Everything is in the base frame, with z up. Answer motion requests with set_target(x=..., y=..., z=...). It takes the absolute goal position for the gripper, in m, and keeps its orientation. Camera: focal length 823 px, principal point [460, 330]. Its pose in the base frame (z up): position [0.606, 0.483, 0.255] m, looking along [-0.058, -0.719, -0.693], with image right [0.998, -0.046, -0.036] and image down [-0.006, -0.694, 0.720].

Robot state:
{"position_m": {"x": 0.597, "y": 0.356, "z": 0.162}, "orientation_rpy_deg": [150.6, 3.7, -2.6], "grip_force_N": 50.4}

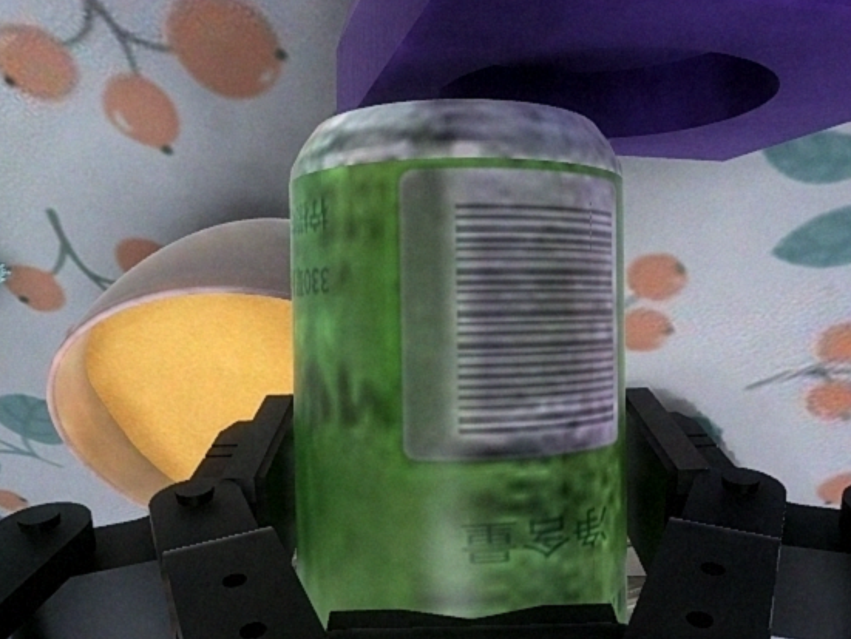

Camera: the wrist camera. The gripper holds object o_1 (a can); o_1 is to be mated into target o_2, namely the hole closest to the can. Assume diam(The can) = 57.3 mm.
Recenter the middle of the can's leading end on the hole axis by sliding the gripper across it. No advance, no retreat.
set_target(x=0.623, y=0.353, z=0.159)
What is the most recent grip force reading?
50.4 N
